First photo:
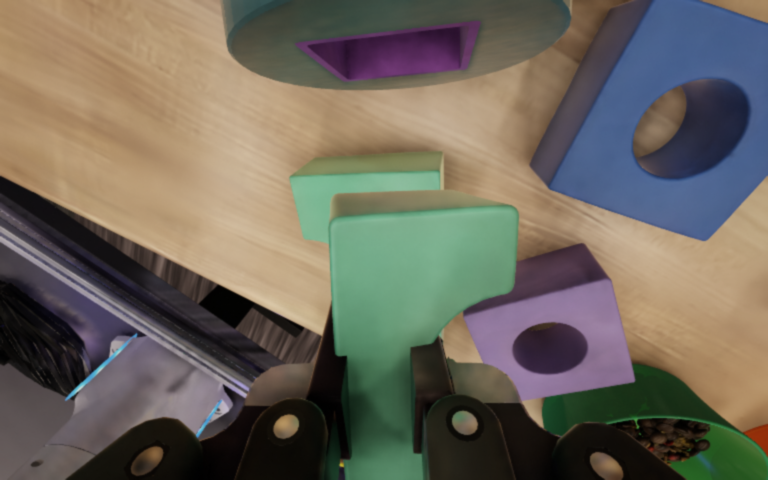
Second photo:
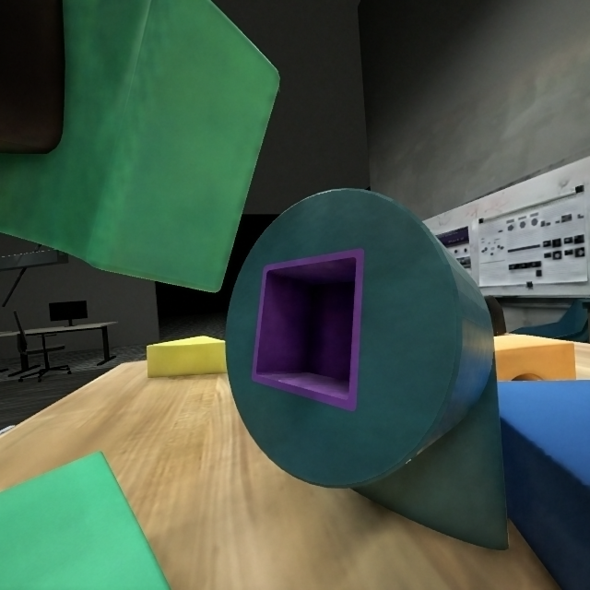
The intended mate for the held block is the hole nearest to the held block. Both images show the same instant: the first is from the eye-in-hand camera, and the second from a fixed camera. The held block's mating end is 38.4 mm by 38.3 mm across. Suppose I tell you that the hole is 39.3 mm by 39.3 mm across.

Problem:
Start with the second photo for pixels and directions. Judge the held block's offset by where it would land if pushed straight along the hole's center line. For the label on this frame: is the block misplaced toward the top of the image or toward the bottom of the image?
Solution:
Top

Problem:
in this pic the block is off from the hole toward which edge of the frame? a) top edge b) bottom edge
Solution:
a

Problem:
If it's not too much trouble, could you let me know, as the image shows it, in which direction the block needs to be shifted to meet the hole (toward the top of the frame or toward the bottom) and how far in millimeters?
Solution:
Toward the bottom of the frame, 25.5 mm

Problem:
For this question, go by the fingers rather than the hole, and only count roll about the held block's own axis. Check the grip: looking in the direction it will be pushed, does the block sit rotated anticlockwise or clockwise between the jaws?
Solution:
It sits rotated clockwise between the jaws.

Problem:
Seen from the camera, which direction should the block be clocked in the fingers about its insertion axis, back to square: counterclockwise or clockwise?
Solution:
counterclockwise

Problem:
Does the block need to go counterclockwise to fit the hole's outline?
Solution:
Yes
